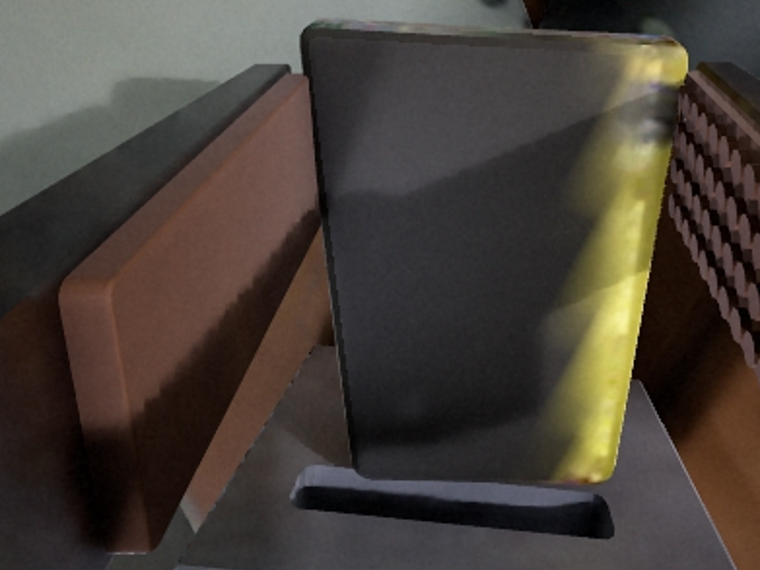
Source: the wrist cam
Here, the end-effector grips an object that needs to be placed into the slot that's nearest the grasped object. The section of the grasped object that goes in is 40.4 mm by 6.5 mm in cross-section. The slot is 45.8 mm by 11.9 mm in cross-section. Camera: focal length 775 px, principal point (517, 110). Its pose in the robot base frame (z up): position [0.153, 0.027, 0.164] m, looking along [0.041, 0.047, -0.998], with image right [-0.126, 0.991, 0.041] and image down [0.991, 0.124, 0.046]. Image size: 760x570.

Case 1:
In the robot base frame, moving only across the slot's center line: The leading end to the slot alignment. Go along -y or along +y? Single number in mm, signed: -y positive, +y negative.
3.8
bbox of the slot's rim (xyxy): [284, 463, 618, 540]
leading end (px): (483, 472)

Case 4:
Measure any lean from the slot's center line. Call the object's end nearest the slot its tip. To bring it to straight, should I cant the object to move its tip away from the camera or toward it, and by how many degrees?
Tip toward the camera, 15°

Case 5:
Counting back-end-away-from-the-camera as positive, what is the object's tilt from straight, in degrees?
-15 degrees
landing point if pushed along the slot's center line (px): (480, 493)
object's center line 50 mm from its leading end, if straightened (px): (526, 136)

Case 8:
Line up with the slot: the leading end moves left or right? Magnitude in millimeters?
left, 3.7 mm

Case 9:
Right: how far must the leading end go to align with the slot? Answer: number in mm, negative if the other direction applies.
-3.7
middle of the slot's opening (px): (454, 500)

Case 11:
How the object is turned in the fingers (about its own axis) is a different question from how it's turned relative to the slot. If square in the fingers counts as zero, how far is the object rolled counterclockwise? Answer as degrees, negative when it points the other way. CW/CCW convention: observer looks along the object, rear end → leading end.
0

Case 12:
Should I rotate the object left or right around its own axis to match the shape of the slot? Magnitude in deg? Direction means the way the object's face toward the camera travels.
0 degrees

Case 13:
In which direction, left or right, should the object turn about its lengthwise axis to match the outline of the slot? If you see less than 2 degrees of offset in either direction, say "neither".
neither

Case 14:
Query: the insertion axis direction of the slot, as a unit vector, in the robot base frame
[1.00, 0.00, 0.00]

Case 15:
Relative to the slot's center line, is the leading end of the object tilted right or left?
right

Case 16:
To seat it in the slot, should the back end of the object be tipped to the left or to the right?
right
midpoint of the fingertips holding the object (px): (495, 143)
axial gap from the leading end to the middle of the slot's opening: 3.2 mm
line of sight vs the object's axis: 48 degrees

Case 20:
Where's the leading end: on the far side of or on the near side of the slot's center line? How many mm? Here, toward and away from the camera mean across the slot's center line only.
far side, 2.7 mm
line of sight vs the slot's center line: 61 degrees
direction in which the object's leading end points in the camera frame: [-0.04, 0.96, 0.29]
